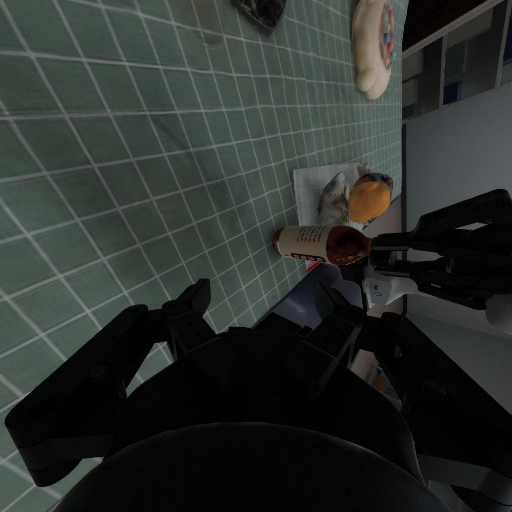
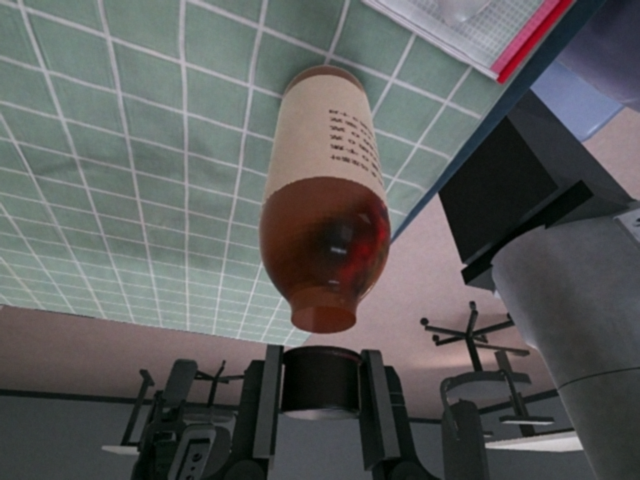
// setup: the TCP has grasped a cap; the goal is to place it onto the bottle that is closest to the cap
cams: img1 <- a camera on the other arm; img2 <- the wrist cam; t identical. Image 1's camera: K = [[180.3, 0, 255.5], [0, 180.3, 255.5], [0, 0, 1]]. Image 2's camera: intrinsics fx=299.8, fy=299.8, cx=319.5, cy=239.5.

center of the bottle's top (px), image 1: (370, 247)
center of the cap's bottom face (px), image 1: (374, 255)
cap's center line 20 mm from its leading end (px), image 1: (392, 256)
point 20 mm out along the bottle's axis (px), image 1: (387, 248)
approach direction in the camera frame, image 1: [-0.63, -0.11, 0.77]
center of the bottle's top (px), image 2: (323, 321)
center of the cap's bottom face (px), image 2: (321, 358)
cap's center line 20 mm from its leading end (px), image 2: (320, 412)
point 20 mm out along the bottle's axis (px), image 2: (323, 374)
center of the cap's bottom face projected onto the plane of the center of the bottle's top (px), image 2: (322, 335)
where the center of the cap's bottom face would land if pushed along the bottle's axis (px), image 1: (367, 254)
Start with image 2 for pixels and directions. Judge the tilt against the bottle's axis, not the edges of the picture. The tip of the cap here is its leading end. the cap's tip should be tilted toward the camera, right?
no
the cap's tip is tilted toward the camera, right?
yes
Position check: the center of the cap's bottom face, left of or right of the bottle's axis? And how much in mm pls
left, 1 mm
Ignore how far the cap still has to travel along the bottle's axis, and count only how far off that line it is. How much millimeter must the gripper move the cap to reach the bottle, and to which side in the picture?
1 mm to the right
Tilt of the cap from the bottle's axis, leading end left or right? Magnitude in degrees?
right, 0.6°
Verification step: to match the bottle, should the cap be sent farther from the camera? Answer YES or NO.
NO
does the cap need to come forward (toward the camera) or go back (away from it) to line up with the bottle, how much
forward, 15 mm
